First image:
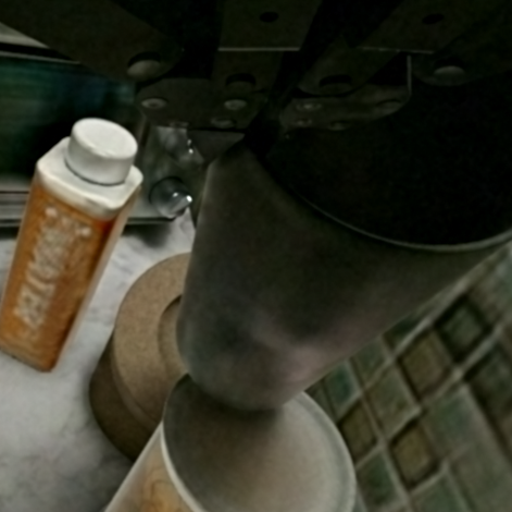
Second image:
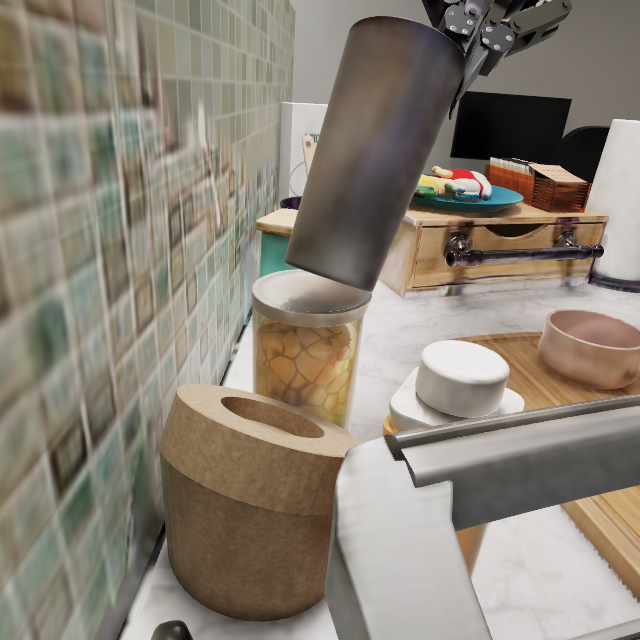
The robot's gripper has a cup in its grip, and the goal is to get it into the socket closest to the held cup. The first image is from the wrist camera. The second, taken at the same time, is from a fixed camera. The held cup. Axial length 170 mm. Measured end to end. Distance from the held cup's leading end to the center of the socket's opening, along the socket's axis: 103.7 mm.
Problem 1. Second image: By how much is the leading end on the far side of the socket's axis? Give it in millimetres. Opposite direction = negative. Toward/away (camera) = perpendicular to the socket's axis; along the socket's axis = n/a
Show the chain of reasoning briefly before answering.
The second image: leading end at (327, 278), socket at (273, 416)
The first image: leading end at (244, 340), socket at (212, 341)
Let g be the gap along the axis, d the offset away from the second image's camera, and s the offset to the right in the second image
s ≈ 5.6 mm
In the second image it looks 107.6 mm out along the axis: 0.98 g + 0.2 d = 107.6
In the first image it looks 9.8 mm out along the axis: 0.34 g - 0.77 d - 0.54 s = 9.8
Solving: g = 103.8 mm, d = 29.2 mm
Final answer: 29.2
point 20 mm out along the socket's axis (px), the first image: (218, 332)
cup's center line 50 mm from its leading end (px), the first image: (271, 297)
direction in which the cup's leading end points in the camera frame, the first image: [-0.07, 0.46, 0.88]
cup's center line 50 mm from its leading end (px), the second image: (349, 214)
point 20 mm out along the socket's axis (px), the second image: (282, 388)
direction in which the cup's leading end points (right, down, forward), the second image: [-0.32, 0.94, 0.08]
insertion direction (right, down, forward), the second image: [-0.32, 0.95, -0.01]
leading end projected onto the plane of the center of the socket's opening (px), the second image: (283, 410)
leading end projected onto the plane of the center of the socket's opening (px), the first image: (204, 384)
